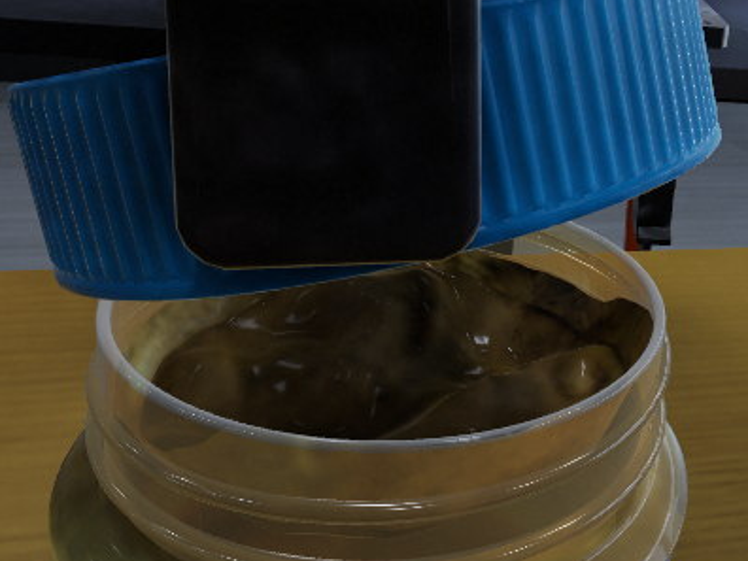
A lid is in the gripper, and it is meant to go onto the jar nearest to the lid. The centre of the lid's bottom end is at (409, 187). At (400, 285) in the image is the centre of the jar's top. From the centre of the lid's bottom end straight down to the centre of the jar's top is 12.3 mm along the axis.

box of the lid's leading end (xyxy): [57, 117, 720, 303]
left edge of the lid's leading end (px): (74, 256)
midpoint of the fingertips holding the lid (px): (362, 241)
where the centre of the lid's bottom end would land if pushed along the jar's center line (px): (405, 283)
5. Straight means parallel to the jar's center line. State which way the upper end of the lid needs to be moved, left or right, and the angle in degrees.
Right, 15 degrees
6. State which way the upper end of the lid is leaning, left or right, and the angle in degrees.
Left, 15 degrees
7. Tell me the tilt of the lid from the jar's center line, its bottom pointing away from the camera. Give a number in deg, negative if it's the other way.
-11
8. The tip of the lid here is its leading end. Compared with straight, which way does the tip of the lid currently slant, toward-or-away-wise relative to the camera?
Toward the camera
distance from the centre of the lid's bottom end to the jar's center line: 0.8 mm
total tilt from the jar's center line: 18 degrees
